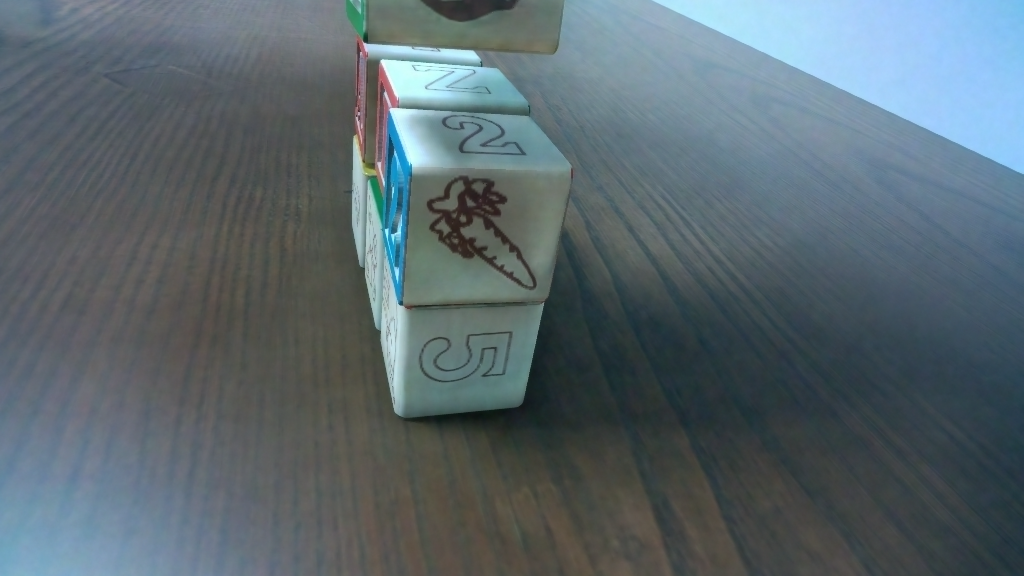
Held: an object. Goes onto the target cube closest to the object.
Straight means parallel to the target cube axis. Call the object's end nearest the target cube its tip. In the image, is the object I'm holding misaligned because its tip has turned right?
Yes
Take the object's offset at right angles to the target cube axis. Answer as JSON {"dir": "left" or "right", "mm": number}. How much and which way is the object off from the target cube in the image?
{"dir": "left", "mm": 8}
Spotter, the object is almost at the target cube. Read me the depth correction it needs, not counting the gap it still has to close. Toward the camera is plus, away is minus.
-2 mm
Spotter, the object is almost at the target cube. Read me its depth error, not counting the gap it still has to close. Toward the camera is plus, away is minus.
+2 mm
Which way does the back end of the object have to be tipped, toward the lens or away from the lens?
Toward the lens
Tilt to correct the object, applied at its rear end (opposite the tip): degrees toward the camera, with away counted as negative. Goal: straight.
4°
